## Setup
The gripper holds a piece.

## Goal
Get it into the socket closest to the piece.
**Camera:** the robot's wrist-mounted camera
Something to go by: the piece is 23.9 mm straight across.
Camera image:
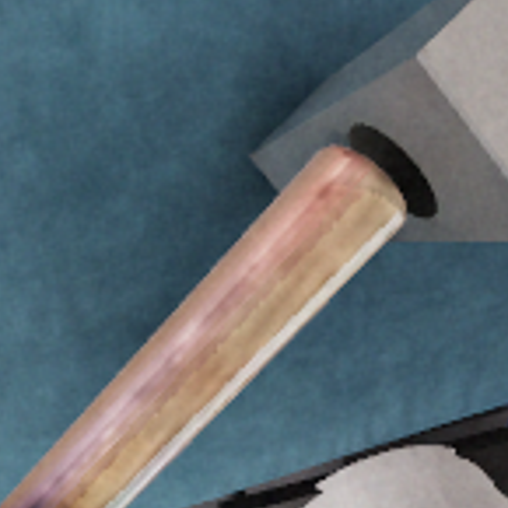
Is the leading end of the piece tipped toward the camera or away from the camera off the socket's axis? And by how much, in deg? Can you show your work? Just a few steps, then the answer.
If it were straight, the piece would be seen about 74° from end-on
It's seen about 72° from end-on
Its back end leans 74 - 72 = 2° toward the camera, so its leading end points away from the camera
=> away, 2°

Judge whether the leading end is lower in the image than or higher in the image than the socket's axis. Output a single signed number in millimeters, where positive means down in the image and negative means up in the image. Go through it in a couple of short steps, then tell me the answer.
Leading end at (366, 181), socket at (391, 172)
Gap along the axis ≈ 4.7 mm
Pushed straight in, it lands at (385, 163)
Its miss has a component of 10.4 px up in the image
Scale that way ≈ 4.68 px/mm
Offset = 10.4 / 4.68 = 2.2 mm
=> -2.2

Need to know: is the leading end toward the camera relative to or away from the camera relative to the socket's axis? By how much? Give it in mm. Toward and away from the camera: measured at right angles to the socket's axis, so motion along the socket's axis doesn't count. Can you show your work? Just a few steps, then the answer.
Leading end at (366, 181), socket at (391, 172)
Gap along the axis ≈ 4.7 mm
Pushed straight in, it lands at (385, 163)
Its miss has a component of 1.5 px toward the camera
Scale that way ≈ 1.72 px/mm
Offset = 1.5 / 1.72 = 0.9 mm
=> toward, 0.9 mm

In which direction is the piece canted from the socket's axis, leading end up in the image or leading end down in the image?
up

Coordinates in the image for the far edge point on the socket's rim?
(375, 186)

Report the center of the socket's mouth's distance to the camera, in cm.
17.9 cm

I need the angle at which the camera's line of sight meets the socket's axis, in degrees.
73°

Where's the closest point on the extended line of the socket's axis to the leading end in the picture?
(372, 189)

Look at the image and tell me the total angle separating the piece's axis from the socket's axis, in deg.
6°
